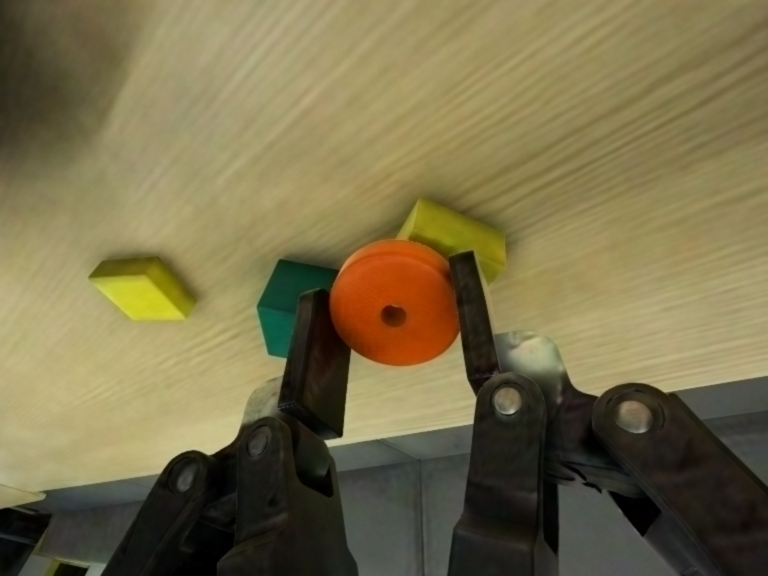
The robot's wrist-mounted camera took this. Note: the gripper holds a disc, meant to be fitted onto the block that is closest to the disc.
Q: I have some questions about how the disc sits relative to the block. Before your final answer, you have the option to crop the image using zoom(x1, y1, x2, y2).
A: zoom(210, 110, 550, 450)
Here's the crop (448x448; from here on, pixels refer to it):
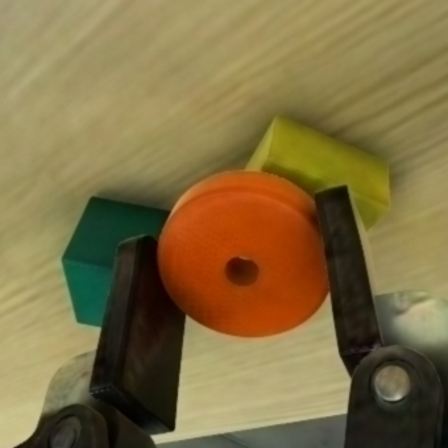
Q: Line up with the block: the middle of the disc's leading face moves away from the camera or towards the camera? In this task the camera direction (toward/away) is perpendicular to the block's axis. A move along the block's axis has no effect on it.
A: away
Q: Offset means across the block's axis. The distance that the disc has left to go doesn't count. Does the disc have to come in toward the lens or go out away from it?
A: out
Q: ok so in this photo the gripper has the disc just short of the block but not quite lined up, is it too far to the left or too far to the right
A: too far to the left
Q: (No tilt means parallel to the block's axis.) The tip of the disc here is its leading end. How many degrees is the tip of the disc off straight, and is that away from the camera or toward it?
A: 19°, away from the camera
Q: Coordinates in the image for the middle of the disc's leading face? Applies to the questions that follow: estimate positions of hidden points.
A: (248, 245)
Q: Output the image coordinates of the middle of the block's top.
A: (299, 225)
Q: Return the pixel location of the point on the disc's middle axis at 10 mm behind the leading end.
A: (243, 270)
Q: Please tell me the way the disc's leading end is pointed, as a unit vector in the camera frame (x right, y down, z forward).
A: [0.14, -0.50, 0.86]
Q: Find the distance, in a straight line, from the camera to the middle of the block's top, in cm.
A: 13.3 cm
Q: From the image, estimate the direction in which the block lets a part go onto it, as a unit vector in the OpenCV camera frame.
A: [0.17, -0.75, 0.64]
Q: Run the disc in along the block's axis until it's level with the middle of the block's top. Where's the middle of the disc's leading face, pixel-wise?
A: (256, 205)
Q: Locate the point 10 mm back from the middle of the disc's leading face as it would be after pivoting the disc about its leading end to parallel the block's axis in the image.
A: (241, 281)
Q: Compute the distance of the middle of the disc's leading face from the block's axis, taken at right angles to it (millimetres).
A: 11.9 mm
